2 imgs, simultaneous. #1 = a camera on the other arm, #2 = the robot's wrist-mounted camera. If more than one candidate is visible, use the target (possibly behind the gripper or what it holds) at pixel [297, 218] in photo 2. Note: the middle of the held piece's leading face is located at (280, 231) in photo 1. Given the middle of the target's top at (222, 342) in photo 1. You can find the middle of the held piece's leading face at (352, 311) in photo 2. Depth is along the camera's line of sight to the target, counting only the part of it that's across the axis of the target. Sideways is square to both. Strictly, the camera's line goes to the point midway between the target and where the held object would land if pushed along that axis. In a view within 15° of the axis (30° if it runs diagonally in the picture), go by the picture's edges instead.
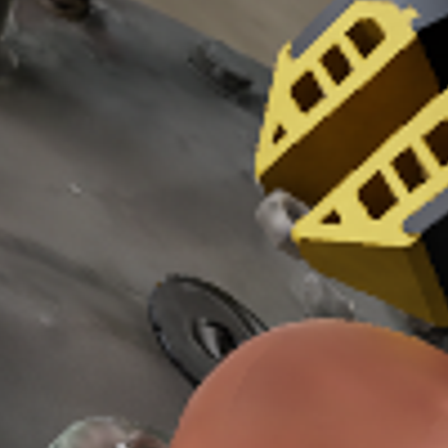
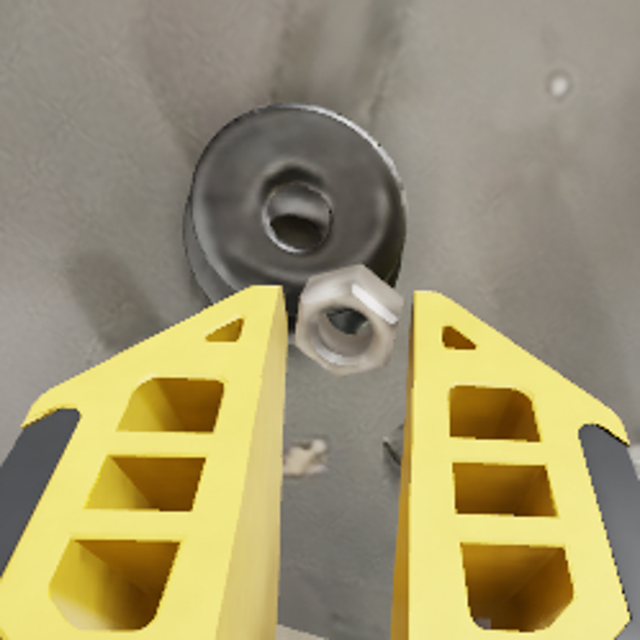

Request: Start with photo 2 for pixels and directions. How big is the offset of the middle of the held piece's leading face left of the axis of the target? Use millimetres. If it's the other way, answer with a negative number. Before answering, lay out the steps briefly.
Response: Leading end at (352, 311), target at (297, 218)
Gap along the axis ≈ 31.2 mm
Pushed straight on, it lands at (375, 249)
Its miss has a component of 83.2 px right
Scale that way ≈ 5.09 px/mm
Offset = 83.2 / 5.09 = 16.3 mm
=> -16.3

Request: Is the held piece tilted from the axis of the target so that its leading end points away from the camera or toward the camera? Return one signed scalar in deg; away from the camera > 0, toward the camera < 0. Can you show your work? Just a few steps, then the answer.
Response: If it were straight, the held piece would be seen about 25° from end-on
It's seen about 31° from end-on
Its tail end leans 31 - 25 = 6° away from the camera, so its leading end points toward the camera
=> -6
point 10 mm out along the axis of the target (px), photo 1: (242, 321)
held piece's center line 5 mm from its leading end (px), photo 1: (292, 221)
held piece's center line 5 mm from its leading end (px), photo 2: (347, 326)
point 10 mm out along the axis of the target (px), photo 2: (285, 234)
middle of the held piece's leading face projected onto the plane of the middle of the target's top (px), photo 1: (217, 298)
